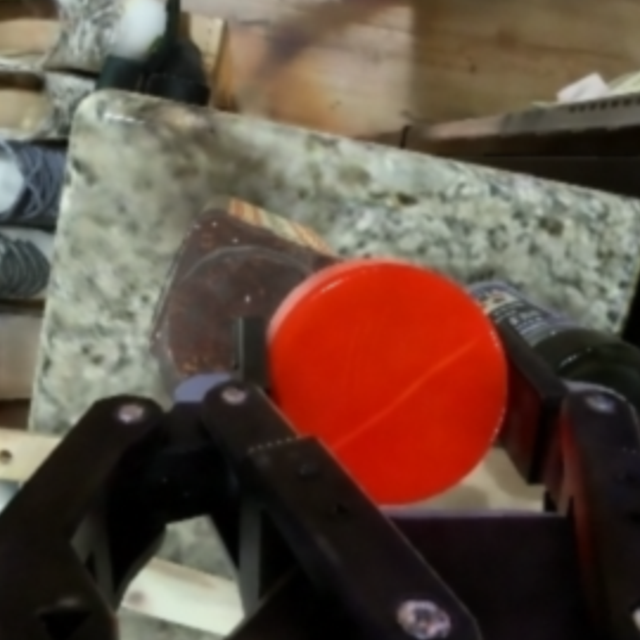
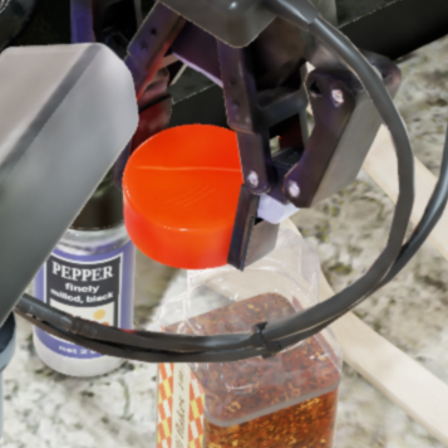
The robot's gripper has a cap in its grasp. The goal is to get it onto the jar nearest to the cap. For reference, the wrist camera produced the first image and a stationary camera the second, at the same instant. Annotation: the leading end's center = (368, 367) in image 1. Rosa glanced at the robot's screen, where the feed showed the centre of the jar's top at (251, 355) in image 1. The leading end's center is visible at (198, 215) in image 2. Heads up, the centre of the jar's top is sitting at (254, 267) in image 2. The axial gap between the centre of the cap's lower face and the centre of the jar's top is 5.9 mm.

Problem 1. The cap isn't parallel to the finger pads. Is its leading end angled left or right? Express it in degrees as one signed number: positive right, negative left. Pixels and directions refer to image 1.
1
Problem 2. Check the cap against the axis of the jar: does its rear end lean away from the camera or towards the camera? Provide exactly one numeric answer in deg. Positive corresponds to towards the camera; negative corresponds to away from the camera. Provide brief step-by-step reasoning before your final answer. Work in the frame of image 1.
If it were straight, the cap would be seen about 21° from end-on
It's seen about 16° from end-on
Its rear end leans 21 - 16 = 5° towards the camera, so its leading end points away from the camera
Answer: 5
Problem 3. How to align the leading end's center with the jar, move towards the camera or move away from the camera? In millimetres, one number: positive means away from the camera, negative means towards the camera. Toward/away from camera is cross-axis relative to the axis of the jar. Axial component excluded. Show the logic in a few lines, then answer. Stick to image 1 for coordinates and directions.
Image 1: leading end at (368, 367), jar at (251, 355)
Image 2: leading end at (198, 215), jar at (254, 267)
Let g be the gap along the axis, d the offset away from image 1's camera, and s the offset to the right in image 1
s ≈ 28.3 mm
In image 1 it looks 3.5 mm out along the axis: 0.3 g + 0.92 d - 0.26 s = 3.5
In image 2 it looks 17.9 mm out along the axis: 0.71 g + 0.65 d + 0.26 s = 17.9
Solving: g = 5.8 mm, d = 9.9 mm
Answer: -9.9
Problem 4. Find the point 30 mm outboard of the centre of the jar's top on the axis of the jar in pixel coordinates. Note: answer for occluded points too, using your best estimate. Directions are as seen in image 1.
(251, 396)
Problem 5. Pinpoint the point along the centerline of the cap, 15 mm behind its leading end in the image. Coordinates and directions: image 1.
(380, 381)
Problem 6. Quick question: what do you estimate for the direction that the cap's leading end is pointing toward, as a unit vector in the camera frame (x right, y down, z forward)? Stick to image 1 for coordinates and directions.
[0.00, -0.07, 1.00]
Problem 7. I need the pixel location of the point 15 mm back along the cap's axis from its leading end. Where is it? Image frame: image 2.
(197, 188)
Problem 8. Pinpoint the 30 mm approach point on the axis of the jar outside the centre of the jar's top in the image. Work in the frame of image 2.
(258, 208)
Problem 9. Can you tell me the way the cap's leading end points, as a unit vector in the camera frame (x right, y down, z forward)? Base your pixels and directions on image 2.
[0.00, 0.67, 0.74]
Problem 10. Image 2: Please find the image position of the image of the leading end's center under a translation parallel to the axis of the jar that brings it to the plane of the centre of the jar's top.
(197, 226)
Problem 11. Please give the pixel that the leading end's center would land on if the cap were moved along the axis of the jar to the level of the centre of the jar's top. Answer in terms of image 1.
(364, 360)
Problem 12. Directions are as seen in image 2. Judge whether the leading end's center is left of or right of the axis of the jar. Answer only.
left
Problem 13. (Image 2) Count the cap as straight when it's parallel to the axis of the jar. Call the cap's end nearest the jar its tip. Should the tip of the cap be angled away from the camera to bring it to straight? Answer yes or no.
no
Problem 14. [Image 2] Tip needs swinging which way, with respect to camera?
Toward the camera.
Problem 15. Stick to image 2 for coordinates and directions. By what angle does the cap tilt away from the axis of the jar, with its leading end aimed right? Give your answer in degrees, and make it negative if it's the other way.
4
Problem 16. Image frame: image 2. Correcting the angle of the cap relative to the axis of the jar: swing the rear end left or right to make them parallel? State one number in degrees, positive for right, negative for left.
4
